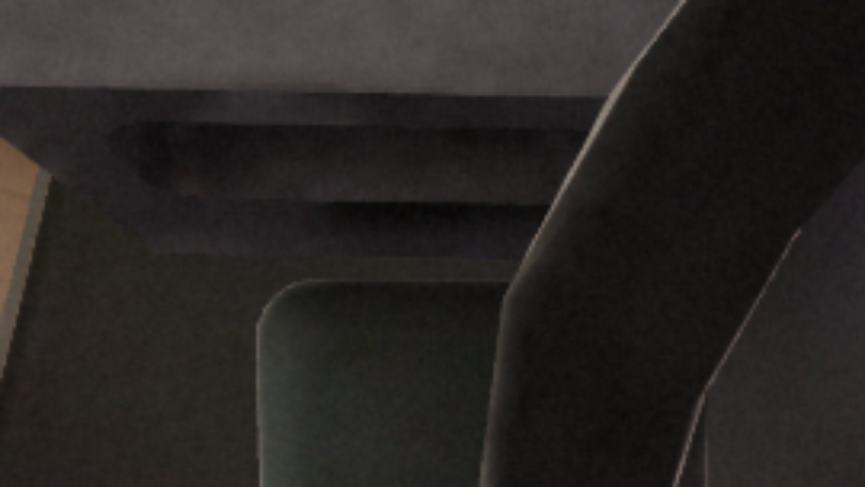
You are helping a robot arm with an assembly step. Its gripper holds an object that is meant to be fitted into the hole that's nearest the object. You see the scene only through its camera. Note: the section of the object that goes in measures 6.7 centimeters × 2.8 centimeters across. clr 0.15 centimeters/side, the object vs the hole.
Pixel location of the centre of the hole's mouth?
[386, 168]

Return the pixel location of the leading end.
[484, 286]

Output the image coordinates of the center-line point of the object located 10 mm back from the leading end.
[484, 352]

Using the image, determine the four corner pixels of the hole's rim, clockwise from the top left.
[78, 120], [667, 131], [623, 205], [161, 198]

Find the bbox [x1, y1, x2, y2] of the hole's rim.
[78, 120, 667, 205]

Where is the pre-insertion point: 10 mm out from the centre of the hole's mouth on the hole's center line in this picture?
[386, 243]

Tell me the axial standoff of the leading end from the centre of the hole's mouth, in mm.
12.5

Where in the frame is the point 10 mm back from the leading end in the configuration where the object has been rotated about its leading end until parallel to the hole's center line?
[483, 351]

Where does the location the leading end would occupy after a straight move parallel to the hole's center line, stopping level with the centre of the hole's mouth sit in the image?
[484, 202]

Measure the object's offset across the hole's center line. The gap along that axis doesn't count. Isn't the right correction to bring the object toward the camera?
Yes

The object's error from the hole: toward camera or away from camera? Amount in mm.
Away from camera, 15.0 mm.

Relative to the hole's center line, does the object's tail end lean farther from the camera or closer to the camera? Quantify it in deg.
1 deg farther

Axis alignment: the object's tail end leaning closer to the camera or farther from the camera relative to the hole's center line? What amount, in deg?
1 deg farther

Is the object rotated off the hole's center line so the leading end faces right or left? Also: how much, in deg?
0 deg

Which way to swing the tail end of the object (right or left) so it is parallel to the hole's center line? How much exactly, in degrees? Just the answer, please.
0 deg
